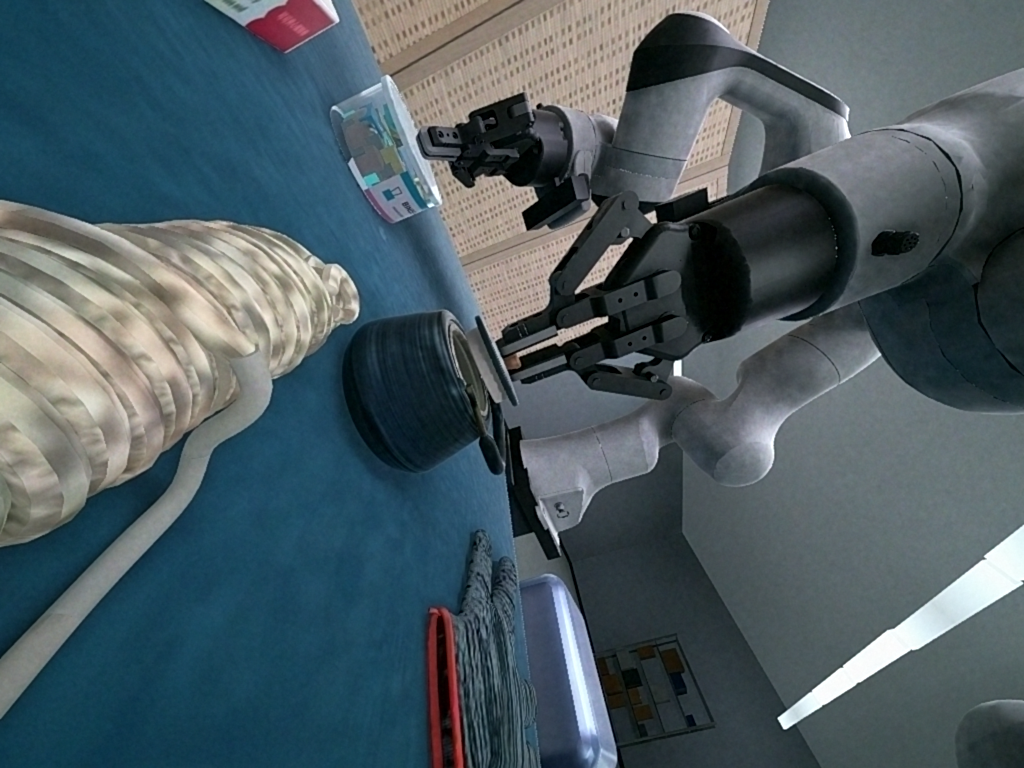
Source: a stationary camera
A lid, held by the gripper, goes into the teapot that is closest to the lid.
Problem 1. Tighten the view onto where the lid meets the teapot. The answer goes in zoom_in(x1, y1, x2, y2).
zoom_in(380, 280, 530, 430)
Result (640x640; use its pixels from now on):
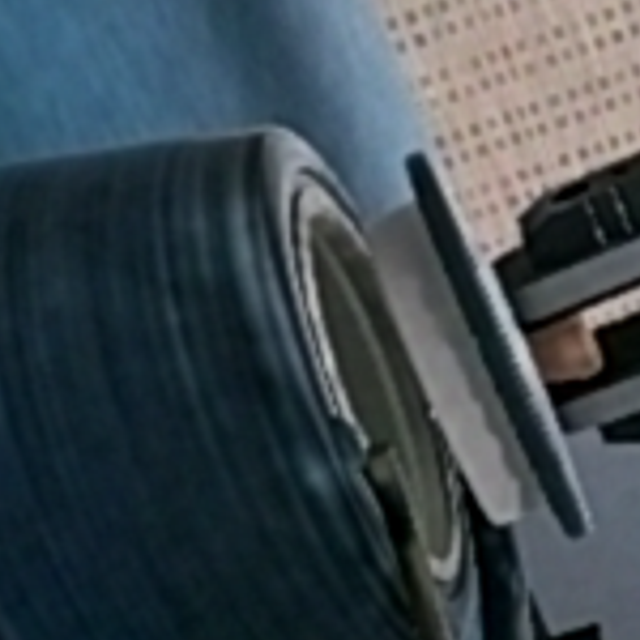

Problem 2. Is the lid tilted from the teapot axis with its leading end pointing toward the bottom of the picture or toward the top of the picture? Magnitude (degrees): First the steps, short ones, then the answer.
Leading end at (431, 376)
10 mm back along its center line: (493, 349)
If it were straight, that would be at (494, 354)
The difference has a component of 5.1 px toward the top of the picture
At about 6.8 px/mm, that's 5.1 / 6.8 = 0.8 mm
Its back end leans asin(0.8 / 10) = 5° that way, so its leading end points toward the bottom of the picture
=> down, 5°

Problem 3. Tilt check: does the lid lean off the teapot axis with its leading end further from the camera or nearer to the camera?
nearer
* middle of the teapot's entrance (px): (387, 383)
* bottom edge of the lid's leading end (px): (496, 524)
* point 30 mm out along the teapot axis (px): (582, 316)
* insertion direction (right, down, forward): [-0.94, 0.32, 0.09]
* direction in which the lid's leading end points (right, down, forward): [-0.92, 0.40, 0.00]
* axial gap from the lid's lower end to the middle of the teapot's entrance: 5.7 mm
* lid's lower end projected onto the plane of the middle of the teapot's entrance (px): (395, 388)
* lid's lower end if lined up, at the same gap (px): (424, 370)
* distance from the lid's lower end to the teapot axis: 4.4 mm
